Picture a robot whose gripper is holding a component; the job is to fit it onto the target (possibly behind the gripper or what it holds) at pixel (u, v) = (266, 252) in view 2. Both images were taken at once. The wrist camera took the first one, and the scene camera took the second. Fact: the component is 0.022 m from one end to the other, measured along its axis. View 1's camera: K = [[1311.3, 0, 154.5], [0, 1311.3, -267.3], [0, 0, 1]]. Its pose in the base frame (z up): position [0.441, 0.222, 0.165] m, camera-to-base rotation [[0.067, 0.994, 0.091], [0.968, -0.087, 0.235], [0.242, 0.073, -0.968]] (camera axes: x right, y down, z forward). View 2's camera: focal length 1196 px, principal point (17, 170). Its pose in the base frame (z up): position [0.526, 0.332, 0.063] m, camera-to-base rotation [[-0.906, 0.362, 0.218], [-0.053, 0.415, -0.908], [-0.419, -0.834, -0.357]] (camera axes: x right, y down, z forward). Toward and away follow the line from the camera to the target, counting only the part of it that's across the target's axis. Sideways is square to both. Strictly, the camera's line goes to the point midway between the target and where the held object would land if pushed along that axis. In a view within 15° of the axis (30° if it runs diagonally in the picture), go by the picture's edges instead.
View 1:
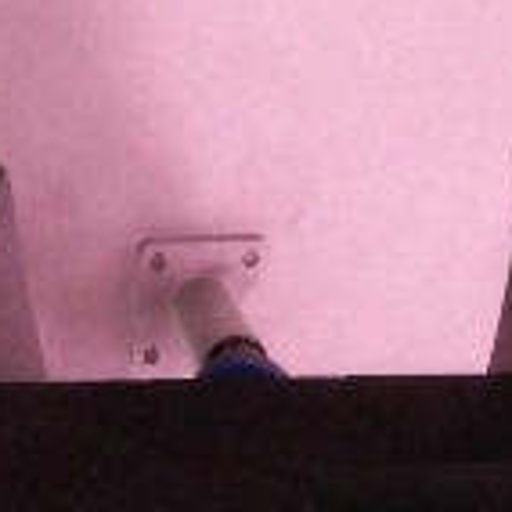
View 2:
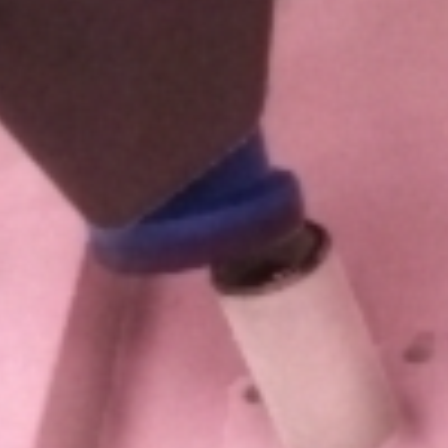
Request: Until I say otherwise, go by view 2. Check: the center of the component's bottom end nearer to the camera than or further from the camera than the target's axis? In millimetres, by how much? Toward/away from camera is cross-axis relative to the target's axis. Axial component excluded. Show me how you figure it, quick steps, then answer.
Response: View 2: leading end at (200, 243), target at (266, 252)
View 1: leading end at (242, 413), target at (237, 371)
Let g be the gap along the axis, d the offset away from view 2's camera, and s the offset to the right in view 2
s ≈ -3.8 mm
In view 2 it looks 2.2 mm out along the axis: 0.87 g + 0.49 d + 0.01 s = 2.2
In view 1 it looks -1.8 mm across the axis (right is positive): -0.95 d + 0.32 s = -1.8
Solving: g = 2.2 mm, d = 0.6 mm
So: Further, 0.6 mm
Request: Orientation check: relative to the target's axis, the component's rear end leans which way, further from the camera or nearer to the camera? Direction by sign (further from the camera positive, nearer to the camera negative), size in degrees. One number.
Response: 15
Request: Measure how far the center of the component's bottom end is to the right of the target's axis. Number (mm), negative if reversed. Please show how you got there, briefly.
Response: Leading end at (200, 243), target at (266, 252)
Gap along the axis ≈ 2.2 mm
Pushed straight on, it lands at (212, 269)
Its miss has a component of 57.0 px to the left
Scale that way ≈ 15.13 px/mm
Offset = 57.0 / 15.13 = 3.8 mm
So: -3.8
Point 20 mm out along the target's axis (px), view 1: (295, 476)
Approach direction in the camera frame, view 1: [-0.24, -0.07, 0.97]
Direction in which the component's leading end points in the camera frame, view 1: [0.04, 0.07, 1.00]
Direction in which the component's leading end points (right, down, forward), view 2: [0.23, 0.96, 0.14]
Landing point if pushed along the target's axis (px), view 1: (236, 402)
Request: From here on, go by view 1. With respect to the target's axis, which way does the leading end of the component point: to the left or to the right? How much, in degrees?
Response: Right, 10°
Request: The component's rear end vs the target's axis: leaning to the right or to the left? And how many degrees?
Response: Left, 10°
